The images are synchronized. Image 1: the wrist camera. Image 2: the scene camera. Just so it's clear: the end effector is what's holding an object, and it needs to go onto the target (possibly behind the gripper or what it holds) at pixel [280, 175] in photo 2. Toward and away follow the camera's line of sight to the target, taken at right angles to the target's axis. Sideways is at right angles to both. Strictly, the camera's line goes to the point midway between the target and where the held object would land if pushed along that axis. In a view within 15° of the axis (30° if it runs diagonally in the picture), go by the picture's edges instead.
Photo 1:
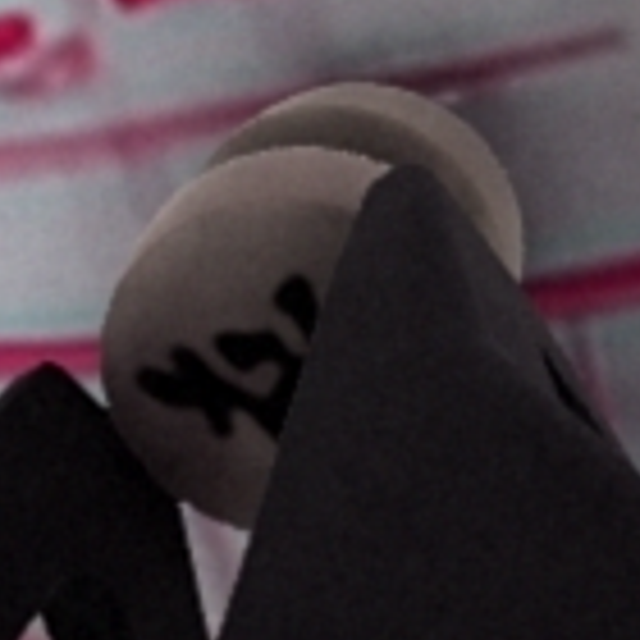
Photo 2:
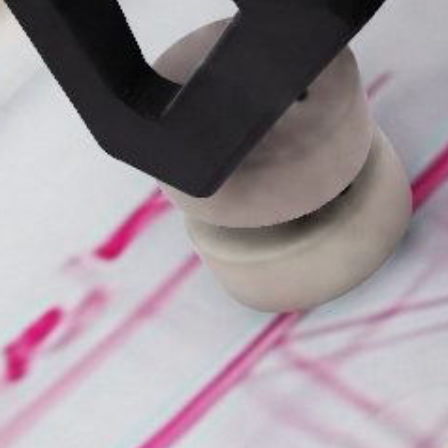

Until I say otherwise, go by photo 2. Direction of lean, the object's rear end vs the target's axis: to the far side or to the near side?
near side
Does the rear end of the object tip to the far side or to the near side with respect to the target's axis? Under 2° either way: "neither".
near side
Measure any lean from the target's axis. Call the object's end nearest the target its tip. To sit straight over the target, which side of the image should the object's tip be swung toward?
Right
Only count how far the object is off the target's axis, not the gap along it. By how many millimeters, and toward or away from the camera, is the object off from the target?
1.1 mm toward the camera.
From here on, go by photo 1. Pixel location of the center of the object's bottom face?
x=308, y=313
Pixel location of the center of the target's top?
x=332, y=275
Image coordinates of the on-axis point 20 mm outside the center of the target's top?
x=243, y=370
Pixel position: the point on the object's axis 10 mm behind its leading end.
x=291, y=382
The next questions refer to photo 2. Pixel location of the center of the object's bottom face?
x=263, y=149
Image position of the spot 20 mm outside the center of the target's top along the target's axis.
x=209, y=59
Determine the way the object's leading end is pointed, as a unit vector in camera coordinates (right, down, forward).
[0.13, 0.67, 0.73]
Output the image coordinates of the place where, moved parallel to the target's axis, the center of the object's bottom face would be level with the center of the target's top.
x=282, y=181
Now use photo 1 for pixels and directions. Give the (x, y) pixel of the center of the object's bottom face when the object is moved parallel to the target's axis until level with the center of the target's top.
x=329, y=289
